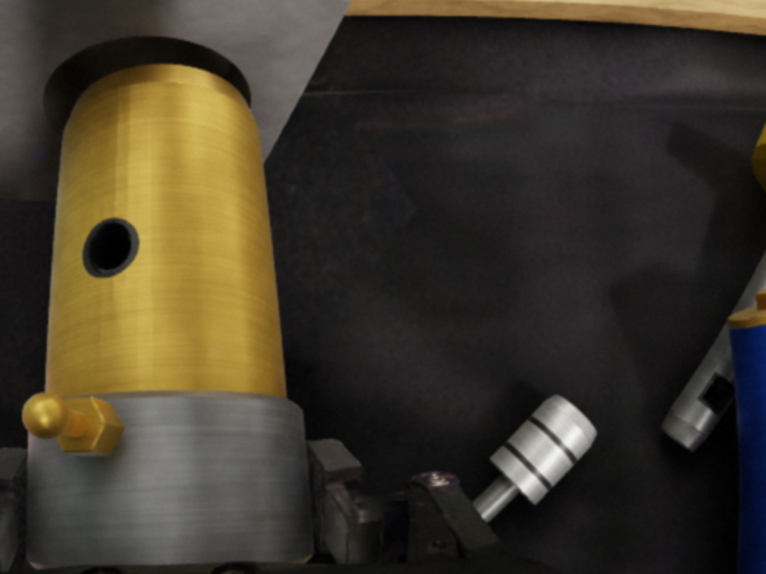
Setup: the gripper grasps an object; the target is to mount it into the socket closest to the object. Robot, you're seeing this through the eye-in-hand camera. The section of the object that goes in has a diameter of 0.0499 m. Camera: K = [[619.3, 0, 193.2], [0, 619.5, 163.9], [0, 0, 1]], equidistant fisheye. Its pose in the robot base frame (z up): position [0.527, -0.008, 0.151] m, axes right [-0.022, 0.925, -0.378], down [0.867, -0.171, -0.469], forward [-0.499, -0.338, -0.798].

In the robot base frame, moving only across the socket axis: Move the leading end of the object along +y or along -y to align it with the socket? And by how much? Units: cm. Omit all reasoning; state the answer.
0.11 cm -y
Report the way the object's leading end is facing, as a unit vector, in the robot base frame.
[-1.00, -0.07, -0.02]
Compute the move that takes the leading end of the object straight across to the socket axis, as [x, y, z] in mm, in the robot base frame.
[0.1, -1.1, 6.1]
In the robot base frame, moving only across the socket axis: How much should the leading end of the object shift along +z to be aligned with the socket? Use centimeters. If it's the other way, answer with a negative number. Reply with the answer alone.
0.61
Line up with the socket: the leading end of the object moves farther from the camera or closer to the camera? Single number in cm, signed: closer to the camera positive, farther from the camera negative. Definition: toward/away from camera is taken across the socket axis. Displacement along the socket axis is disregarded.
0.51
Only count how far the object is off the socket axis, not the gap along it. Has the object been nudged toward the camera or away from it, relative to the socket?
Away from it
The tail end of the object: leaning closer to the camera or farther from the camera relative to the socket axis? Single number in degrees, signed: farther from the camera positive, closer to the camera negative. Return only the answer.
-1.0
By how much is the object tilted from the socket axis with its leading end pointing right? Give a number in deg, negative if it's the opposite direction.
0.7
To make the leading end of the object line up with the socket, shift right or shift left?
left
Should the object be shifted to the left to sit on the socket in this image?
Yes
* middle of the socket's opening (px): (146, 108)
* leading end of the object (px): (161, 122)
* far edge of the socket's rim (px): (148, 163)
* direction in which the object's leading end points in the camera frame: [-0.04, -0.84, 0.54]
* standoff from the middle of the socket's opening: 0.10 cm
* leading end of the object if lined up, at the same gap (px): (146, 111)
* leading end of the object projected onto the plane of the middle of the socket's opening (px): (161, 119)
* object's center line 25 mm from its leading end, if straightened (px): (163, 207)
